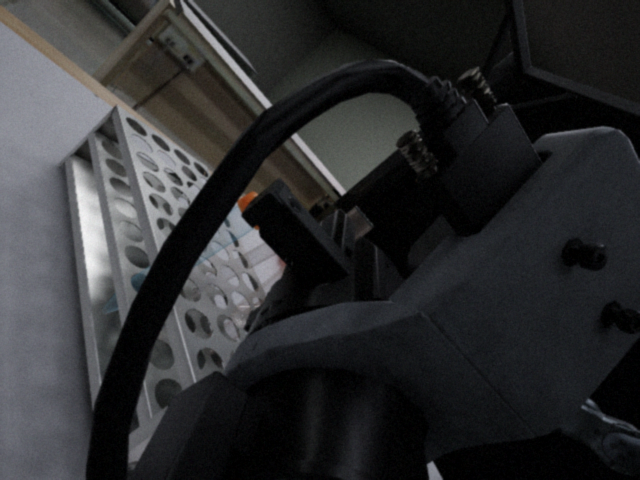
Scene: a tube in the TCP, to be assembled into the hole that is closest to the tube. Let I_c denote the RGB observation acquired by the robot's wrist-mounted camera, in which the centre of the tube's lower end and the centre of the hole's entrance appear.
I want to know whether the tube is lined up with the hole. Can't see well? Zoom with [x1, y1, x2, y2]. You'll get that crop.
[180, 270, 280, 370]
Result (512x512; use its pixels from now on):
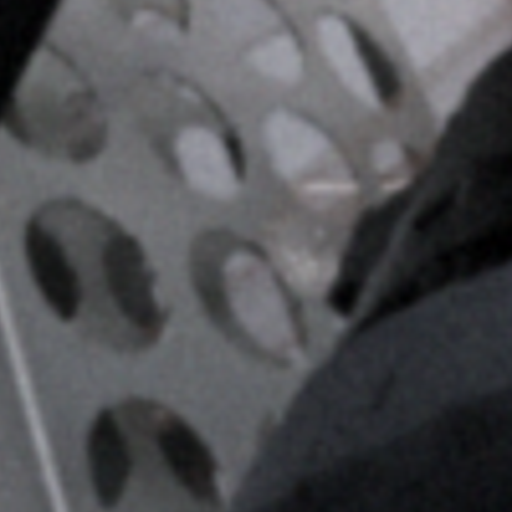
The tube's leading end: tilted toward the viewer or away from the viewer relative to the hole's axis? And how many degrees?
1° toward
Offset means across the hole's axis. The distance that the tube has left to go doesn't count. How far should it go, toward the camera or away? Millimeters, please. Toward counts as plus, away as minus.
+5.4 mm
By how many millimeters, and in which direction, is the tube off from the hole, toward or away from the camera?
5.4 mm away from the camera
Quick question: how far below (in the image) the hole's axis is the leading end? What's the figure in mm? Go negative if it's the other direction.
-0.4
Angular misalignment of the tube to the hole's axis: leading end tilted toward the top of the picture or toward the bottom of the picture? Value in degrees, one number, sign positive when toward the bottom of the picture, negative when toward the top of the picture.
2
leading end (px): (284, 268)
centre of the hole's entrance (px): (250, 298)
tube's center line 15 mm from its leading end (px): (377, 192)
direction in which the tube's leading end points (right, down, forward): [-0.76, 0.63, 0.18]
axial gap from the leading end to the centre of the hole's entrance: 2.4 mm
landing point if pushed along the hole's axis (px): (269, 280)
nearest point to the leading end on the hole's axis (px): (266, 286)
